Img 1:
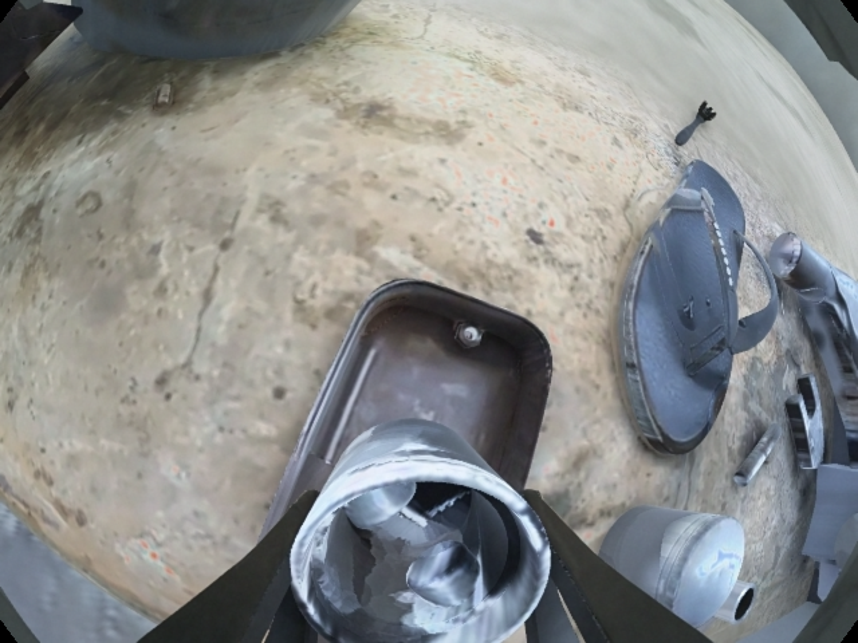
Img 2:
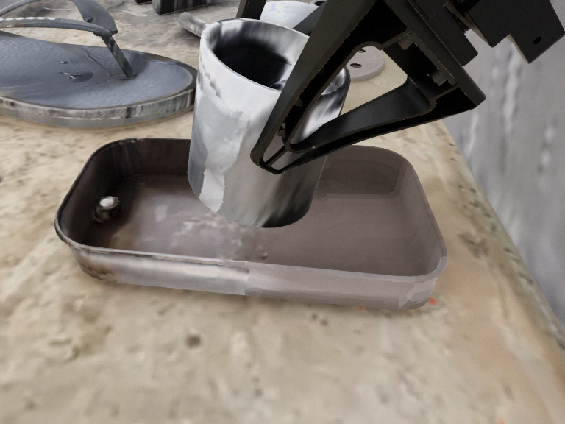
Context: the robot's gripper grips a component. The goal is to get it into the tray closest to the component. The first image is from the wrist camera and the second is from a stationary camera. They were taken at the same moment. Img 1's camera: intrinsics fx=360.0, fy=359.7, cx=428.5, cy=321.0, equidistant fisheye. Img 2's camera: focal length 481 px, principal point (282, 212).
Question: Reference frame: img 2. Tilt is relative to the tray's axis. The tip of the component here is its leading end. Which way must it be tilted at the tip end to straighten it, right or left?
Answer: right
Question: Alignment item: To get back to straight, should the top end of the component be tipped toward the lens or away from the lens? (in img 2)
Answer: The top end should be tipped 6° away from the lens.
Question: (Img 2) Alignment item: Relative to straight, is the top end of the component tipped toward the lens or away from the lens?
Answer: The top end is tipped 6° toward the lens.
